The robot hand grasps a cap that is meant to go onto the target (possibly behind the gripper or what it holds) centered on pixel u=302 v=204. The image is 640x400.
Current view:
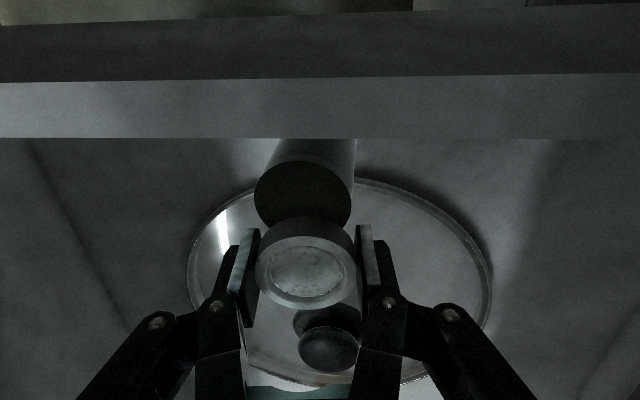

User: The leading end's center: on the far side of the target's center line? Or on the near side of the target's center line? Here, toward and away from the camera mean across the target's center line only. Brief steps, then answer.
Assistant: Leading end at [307, 254], target at [302, 204]
Gap along the axis ≈ 7.9 mm
Pushed straight on, it lands at [309, 242]
Its miss has a component of 35.0 px to the far side
Scale that way ≈ 1.84 px/mm
Offset = 35.0 / 1.84 = 19.0 mm
Final answer: far side
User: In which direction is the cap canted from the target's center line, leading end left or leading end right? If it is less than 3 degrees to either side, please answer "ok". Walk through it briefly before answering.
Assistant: Leading end at [307, 254]
10 mm back along its center line: [306, 271]
If it were straight, that would be at [303, 271]
The difference has a component of 2.5 px right
At about 2.49 px/mm, that's 2.5 / 2.49 = 1.0 mm
Its tail end leans asin(1.0 / 10) = 6° that way, so its leading end points left
Final answer: left
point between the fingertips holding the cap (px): [308, 239]
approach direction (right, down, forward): [0.11, -0.55, 0.83]
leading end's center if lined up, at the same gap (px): [299, 215]
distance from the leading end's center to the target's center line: 20.1 mm
